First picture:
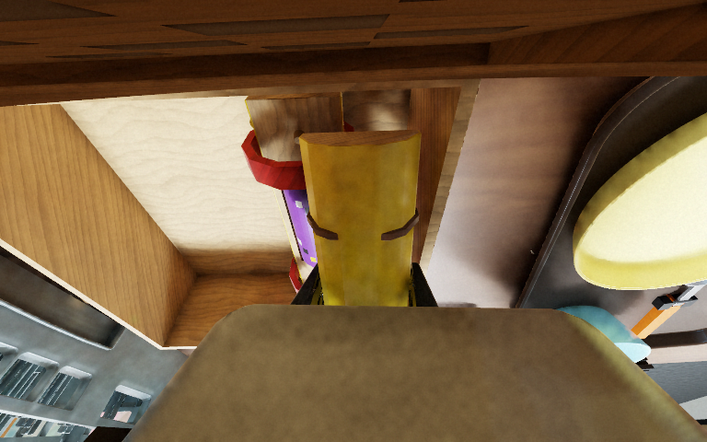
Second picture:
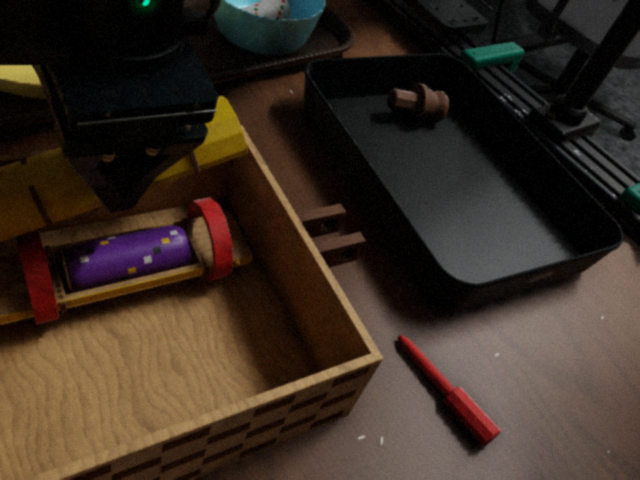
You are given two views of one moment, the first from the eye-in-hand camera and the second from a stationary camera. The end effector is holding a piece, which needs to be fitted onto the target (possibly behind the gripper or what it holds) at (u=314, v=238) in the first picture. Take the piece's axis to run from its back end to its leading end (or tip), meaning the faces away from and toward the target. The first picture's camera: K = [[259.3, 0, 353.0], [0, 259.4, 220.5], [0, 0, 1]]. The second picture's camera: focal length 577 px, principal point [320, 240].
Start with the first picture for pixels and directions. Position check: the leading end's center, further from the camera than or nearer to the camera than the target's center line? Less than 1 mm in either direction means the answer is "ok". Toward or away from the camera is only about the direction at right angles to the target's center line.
Nearer
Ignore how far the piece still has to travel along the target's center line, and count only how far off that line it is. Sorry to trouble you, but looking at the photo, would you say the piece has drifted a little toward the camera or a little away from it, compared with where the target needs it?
toward
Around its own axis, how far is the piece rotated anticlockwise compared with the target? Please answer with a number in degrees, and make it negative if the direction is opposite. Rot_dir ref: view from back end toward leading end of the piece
1
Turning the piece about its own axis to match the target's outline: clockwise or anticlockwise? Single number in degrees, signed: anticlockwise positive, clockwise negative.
-1
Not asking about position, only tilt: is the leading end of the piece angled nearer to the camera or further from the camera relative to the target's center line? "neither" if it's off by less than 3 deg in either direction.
Further
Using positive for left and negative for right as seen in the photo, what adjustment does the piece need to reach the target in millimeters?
+28 mm
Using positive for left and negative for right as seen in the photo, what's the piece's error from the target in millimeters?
-28 mm
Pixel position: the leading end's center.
[365, 285]
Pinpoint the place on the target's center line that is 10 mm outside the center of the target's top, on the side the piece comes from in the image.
[313, 251]
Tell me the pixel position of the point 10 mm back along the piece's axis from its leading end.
[364, 300]
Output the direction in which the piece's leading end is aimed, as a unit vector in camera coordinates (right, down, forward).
[0.08, -0.51, 0.86]
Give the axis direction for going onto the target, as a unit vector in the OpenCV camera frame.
[-0.01, -0.70, 0.71]
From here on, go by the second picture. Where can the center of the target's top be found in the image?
[128, 242]
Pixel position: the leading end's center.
[115, 170]
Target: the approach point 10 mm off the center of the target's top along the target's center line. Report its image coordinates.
[127, 231]
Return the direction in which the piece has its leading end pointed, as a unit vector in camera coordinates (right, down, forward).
[-0.05, 0.51, 0.86]
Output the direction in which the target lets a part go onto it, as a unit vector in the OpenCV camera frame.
[-0.23, 0.65, 0.72]
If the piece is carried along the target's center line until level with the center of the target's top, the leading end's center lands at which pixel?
[116, 208]
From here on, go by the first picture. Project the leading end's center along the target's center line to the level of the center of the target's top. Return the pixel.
[362, 237]
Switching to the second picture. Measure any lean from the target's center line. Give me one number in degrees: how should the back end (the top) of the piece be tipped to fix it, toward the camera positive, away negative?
-8°
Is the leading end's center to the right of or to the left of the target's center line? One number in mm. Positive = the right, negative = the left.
-6
